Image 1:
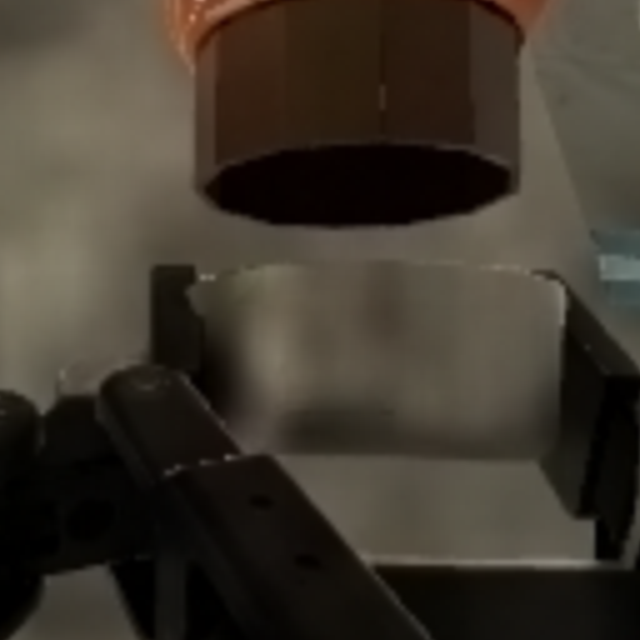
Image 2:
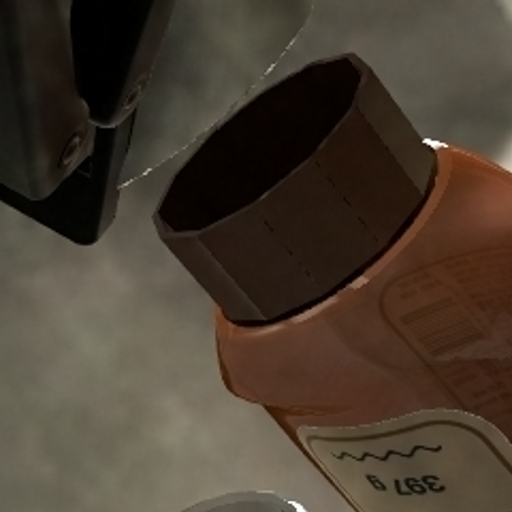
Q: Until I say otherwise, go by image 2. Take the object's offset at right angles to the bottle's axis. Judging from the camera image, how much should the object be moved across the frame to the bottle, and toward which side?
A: 3.3 mm toward the right
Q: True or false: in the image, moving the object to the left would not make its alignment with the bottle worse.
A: False
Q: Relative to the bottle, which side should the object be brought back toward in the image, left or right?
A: Right
